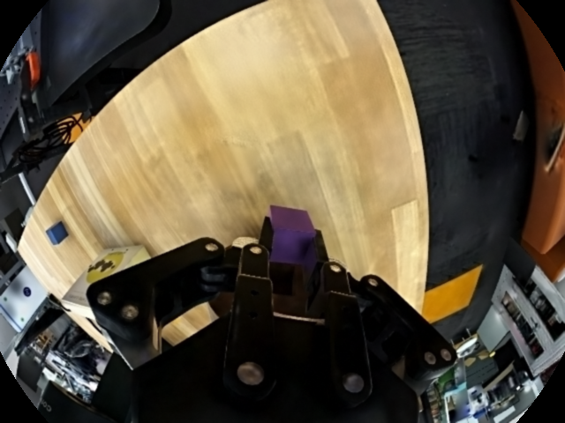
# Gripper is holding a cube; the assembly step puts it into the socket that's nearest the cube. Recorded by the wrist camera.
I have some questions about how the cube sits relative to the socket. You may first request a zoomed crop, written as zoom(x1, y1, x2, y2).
zoom(230, 200, 360, 330)
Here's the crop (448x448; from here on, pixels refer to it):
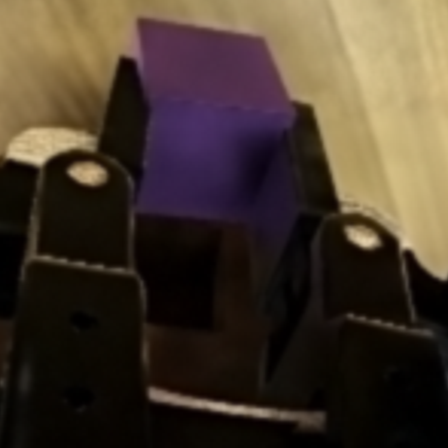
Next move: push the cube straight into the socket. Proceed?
No. Tilt the cube's tail end 7° left, pivoting on its leading end. Turn it 10° clockwise, as seen from its tail end. Move the cube 1.6 mm left and 13.1 mm closer to the camera. Then slide it straight in.
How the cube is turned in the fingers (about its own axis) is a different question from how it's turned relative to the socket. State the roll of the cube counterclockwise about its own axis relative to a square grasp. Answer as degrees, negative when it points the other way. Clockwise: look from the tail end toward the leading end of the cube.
11
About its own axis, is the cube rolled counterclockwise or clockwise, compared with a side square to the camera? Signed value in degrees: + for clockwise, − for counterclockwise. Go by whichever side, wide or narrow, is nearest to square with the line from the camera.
-19
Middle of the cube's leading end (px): [177, 172]
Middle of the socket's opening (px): [153, 269]
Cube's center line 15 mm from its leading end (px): [197, 110]
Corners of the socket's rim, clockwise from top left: [91, 212], [224, 228], [225, 332], [71, 313]
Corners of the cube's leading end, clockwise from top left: [109, 123], [228, 138], [252, 224], [116, 212]
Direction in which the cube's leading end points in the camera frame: [-0.25, 0.84, 0.48]
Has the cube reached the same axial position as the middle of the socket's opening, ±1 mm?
No
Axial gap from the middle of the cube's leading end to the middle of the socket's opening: 14.0 mm
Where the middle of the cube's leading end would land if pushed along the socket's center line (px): [169, 224]
